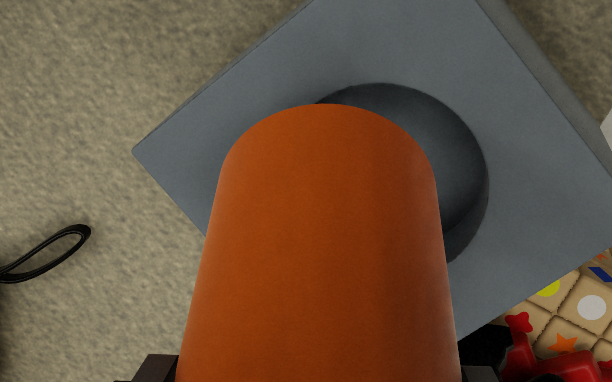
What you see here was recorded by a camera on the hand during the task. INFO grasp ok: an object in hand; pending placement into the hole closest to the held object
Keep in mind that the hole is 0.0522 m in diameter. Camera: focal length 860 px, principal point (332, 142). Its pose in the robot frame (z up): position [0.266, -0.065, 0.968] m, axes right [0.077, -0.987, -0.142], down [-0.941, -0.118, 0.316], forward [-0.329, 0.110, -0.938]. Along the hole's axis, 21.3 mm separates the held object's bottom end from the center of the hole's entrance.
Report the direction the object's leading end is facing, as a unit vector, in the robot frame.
[0.24, 0.14, -0.96]

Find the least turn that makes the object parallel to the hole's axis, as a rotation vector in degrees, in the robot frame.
[-8, 14, 0]

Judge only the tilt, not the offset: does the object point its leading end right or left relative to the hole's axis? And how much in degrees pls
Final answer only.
11° left

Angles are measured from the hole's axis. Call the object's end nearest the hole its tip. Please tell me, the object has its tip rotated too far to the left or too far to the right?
Too far to the left.

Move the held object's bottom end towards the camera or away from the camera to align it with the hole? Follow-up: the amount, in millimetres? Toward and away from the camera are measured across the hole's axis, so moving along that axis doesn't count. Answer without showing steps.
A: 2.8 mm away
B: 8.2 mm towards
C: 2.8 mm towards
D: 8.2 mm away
A

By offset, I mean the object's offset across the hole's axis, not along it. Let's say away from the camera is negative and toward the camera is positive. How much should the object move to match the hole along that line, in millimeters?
-2.8 mm

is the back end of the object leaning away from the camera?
yes

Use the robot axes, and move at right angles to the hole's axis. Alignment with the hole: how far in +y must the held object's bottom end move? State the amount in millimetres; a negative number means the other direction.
-10.5
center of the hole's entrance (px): (380, 186)
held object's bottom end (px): (327, 195)
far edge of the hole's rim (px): (350, 277)
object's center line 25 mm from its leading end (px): (323, 270)
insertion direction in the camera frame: [0.14, -0.32, 0.94]
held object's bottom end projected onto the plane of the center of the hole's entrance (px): (339, 162)
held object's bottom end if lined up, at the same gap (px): (371, 221)
